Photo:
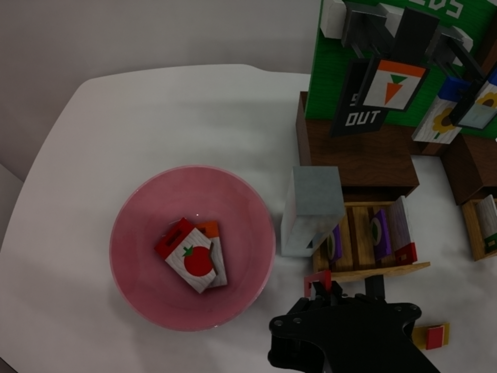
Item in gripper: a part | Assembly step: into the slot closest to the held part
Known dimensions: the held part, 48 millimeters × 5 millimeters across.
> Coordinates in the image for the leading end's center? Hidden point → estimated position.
(315, 274)
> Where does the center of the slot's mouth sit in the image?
(314, 241)
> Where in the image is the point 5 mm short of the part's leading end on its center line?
(316, 279)
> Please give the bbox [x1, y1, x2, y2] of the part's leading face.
[303, 270, 330, 277]
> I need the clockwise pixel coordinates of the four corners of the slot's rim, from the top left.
(316, 232), (325, 232), (312, 248), (305, 248)
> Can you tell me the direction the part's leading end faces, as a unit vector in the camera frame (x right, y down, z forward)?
[0.03, -0.89, 0.45]
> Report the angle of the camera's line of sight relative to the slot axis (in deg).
75
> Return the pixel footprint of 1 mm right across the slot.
1.2
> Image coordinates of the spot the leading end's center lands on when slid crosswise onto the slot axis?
(316, 273)
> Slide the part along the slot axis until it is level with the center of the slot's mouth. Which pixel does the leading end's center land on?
(314, 242)
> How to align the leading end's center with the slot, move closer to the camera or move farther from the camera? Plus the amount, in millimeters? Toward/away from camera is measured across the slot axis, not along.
Can't tell exactly from this view: probably between 17.0 mm closer and 2.0 mm closer. I'd look again from closer, or from another side.
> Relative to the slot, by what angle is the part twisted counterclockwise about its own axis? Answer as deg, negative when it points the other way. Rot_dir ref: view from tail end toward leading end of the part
-10
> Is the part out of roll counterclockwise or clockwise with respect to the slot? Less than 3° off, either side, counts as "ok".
Clockwise
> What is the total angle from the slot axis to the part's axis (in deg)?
1
